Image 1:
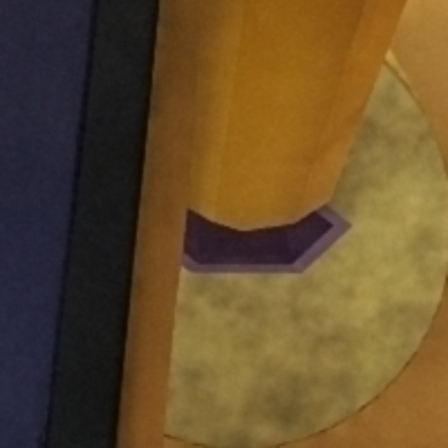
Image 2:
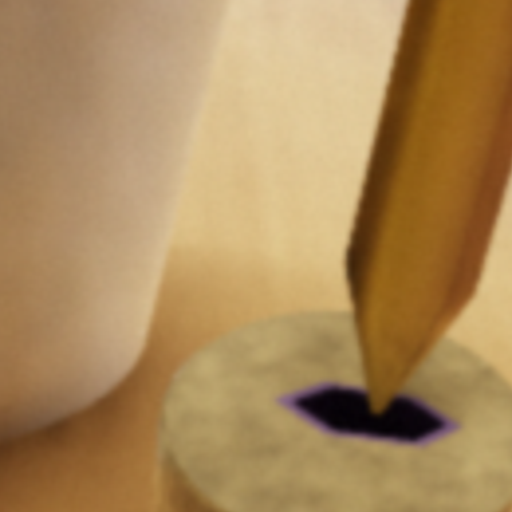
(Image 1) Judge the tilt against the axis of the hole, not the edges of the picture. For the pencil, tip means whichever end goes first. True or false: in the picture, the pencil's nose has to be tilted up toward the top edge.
True
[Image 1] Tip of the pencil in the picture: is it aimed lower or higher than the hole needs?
lower
